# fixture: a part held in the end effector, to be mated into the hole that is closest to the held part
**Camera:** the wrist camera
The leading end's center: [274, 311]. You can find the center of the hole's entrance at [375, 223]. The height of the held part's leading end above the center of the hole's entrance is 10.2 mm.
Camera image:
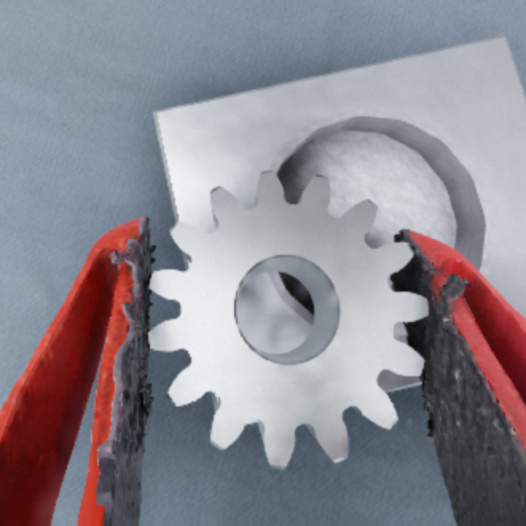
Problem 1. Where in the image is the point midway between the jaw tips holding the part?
[277, 257]
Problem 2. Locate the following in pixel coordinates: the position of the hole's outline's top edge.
[369, 115]
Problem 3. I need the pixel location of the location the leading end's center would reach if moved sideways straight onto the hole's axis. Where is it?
[389, 220]
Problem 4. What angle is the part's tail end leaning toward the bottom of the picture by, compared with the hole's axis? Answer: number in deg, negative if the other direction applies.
-7
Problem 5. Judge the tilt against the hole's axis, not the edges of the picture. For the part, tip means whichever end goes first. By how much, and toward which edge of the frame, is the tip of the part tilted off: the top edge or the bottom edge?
7° toward the bottom edge
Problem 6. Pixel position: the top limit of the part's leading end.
[271, 201]
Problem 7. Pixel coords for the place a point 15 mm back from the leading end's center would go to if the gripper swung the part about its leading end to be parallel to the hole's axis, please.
[283, 321]
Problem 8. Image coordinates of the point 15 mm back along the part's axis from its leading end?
[281, 309]
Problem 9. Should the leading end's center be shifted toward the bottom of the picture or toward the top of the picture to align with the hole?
up
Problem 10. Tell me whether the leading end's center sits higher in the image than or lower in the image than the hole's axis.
lower
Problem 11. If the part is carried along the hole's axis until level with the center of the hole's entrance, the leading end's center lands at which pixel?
[270, 306]
